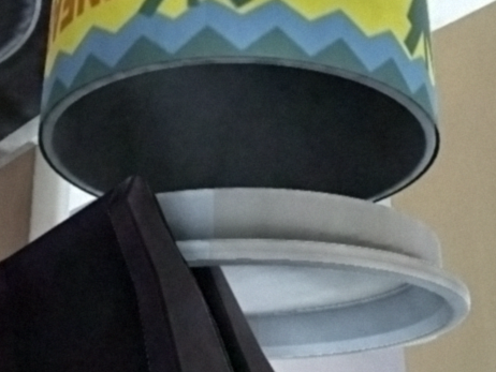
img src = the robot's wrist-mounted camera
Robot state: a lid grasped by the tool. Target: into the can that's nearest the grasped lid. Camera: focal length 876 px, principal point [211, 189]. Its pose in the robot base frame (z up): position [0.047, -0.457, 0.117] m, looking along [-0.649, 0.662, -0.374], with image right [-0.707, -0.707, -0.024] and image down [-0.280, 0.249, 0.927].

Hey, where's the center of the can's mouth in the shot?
[237, 156]
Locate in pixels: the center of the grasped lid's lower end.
[240, 256]
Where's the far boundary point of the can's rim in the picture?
[236, 219]
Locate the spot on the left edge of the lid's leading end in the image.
[47, 256]
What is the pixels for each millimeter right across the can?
6.2
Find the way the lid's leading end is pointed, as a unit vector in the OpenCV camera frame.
[0.01, -0.93, 0.36]
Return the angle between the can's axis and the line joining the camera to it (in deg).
65.9 degrees
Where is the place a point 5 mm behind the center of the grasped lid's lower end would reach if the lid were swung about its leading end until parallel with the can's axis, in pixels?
[240, 288]
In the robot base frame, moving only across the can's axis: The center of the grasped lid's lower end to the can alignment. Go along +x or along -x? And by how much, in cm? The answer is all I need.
-x, 0.15 cm
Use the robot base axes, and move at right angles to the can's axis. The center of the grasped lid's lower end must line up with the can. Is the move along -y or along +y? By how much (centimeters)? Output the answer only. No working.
+y, 0.24 cm
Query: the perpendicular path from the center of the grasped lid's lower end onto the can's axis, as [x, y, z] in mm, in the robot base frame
[-1.5, 2.4, 0.0]
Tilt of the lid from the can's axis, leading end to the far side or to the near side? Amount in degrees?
Near side, 1.0 degrees
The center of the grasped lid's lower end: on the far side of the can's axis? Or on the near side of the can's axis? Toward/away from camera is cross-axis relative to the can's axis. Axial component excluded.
Near side
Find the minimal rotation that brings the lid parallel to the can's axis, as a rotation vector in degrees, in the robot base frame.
[0, 1, 0]
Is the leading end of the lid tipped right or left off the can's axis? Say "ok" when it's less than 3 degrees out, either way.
ok
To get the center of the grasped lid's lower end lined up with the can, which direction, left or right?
Left
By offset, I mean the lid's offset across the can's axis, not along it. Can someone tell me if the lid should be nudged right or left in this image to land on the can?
It should be nudged left.
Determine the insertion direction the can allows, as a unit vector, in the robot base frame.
[0.00, 0.00, -1.00]
